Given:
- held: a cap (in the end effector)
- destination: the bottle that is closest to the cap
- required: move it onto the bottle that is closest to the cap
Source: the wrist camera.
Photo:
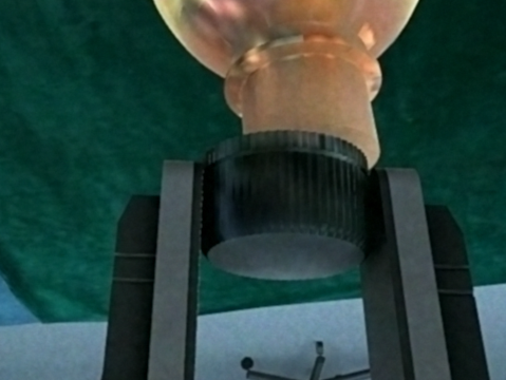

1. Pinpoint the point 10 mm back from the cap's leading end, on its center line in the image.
(284, 218)
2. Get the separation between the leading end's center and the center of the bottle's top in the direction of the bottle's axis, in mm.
2.6
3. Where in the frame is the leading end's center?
(282, 166)
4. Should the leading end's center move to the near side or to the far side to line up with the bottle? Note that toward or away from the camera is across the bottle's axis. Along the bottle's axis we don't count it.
Far side
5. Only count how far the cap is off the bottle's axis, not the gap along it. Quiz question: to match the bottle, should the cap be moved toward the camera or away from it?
Away from it
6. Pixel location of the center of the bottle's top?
(312, 159)
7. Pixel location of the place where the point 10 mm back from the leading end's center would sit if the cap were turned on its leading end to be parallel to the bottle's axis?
(288, 216)
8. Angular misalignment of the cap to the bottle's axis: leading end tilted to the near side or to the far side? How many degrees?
4 degrees to the near side
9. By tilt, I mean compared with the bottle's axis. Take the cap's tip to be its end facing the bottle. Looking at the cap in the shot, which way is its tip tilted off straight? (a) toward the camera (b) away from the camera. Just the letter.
a
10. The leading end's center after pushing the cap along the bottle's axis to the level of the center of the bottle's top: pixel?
(281, 153)
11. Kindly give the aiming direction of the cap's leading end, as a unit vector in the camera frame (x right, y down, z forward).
[0.04, -0.87, 0.50]
